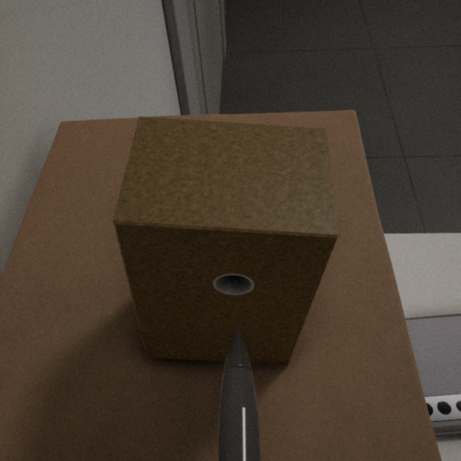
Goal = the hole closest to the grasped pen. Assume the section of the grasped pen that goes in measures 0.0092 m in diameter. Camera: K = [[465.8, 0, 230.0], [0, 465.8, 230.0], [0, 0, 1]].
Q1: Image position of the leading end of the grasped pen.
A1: x=236, y=329

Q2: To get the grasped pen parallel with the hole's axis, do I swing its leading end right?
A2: Yes

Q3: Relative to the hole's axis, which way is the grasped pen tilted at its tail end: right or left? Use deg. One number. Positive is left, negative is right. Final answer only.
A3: -3

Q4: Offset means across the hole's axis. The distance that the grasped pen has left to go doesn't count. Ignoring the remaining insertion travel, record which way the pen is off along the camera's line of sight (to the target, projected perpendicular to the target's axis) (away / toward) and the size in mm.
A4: Toward, 4.5 mm

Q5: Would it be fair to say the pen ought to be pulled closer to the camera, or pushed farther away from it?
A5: pushed

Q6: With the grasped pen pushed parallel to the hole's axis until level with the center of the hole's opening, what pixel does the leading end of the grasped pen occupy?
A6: x=238, y=276

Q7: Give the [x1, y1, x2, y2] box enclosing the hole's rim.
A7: [215, 275, 251, 293]

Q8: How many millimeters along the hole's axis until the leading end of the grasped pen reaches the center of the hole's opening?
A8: 16.1 mm

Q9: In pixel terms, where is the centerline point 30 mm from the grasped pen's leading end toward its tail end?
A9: x=239, y=452

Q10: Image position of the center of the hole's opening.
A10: x=233, y=284

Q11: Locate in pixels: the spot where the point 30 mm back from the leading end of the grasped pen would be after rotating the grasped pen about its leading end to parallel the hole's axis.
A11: x=231, y=455

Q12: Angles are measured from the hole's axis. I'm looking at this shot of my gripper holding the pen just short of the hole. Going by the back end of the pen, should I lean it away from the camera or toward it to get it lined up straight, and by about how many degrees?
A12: Away from the camera, 5°

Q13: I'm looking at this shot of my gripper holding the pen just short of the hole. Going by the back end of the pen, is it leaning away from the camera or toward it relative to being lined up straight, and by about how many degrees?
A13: Toward the camera, 5°
